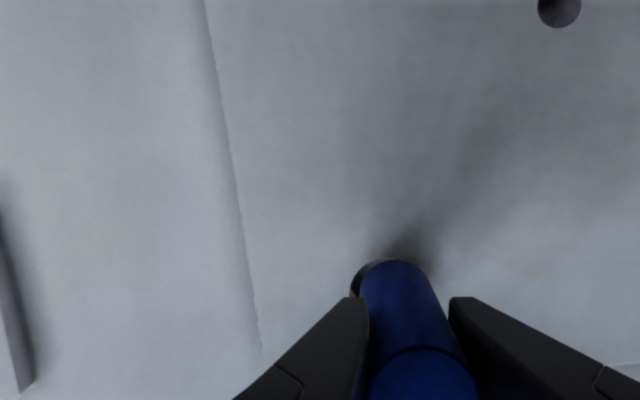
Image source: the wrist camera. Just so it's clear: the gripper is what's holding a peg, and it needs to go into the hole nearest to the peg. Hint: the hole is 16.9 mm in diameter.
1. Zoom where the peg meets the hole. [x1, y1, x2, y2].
[250, 180, 470, 400]
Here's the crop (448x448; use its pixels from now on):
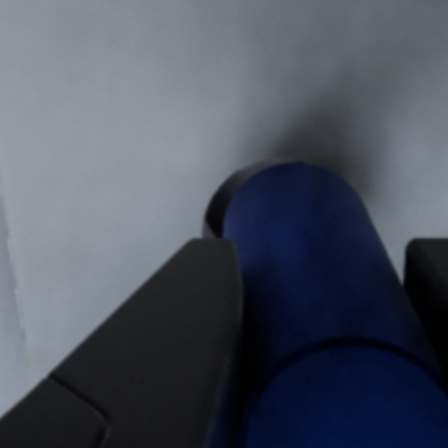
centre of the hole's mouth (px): (278, 232)
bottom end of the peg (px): (296, 231)
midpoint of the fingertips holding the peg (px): (302, 296)
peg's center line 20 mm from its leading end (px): (314, 296)
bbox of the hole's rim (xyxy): [202, 160, 353, 303]
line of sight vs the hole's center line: 19.0 degrees
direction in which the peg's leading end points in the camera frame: [0.04, -0.15, 0.99]
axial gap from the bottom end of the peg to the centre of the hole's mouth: 0.0057 m
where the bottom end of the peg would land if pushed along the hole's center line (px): (292, 214)
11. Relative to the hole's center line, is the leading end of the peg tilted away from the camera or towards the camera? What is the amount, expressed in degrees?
1.2 degrees away
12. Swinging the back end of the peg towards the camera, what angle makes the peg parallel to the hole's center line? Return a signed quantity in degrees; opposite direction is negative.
-1.2
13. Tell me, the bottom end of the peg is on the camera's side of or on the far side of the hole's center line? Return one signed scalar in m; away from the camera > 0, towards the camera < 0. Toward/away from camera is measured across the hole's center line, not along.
-0.0017
